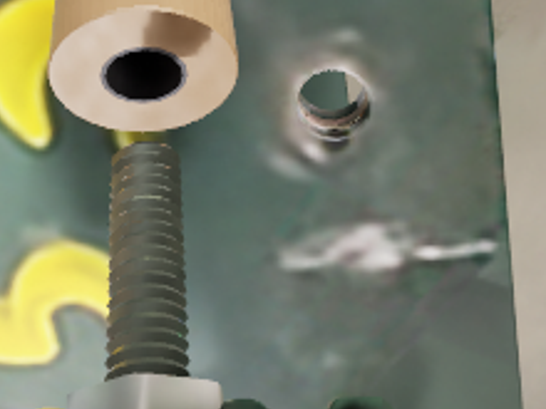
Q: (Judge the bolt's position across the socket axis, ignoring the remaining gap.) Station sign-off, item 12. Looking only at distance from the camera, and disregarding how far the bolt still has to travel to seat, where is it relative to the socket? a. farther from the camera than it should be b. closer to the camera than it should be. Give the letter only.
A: a
